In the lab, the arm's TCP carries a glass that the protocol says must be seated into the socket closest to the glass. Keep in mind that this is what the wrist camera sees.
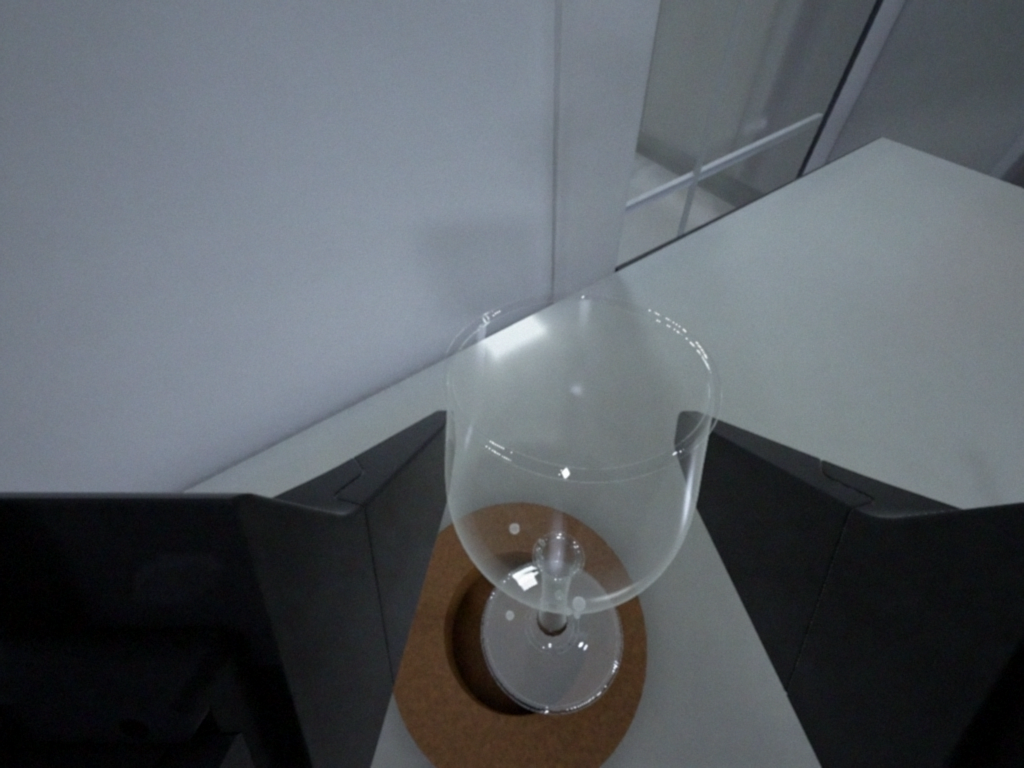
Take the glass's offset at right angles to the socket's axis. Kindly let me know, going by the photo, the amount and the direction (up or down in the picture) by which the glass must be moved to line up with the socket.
Up, 2 mm
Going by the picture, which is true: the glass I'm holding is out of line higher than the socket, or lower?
lower
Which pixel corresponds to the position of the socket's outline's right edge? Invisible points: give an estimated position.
(588, 625)
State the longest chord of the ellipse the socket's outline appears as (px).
165 px
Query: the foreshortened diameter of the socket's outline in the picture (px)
145 px
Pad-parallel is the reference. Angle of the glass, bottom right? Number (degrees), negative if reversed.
+1
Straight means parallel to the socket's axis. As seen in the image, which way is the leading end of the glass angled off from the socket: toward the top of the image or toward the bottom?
bottom
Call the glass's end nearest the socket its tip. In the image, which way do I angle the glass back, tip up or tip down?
Tip up
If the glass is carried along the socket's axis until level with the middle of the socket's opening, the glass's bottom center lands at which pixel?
(550, 631)
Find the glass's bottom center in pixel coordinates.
(551, 629)
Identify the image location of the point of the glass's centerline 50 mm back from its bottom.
(556, 576)
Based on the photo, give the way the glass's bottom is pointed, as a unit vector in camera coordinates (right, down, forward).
[0.03, 0.73, 0.69]
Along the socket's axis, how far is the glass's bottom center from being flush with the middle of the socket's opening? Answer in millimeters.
Unclear when looking along the axis: roughly 0 to 21 mm. A side view would help.
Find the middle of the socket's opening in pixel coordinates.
(515, 626)
